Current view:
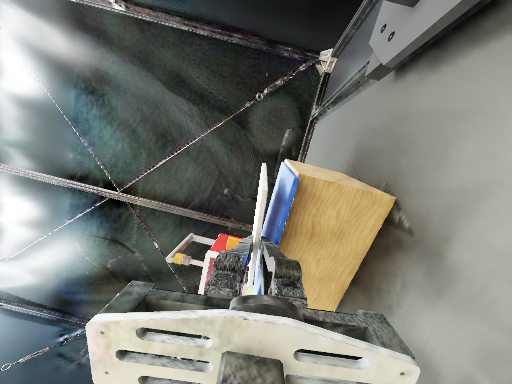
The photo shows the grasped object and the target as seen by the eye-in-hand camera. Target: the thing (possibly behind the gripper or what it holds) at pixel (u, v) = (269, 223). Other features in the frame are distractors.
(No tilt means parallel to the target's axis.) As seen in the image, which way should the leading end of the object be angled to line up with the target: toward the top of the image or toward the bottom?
bottom

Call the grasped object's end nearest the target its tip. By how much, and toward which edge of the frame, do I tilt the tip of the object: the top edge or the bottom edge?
6.9° toward the bottom edge
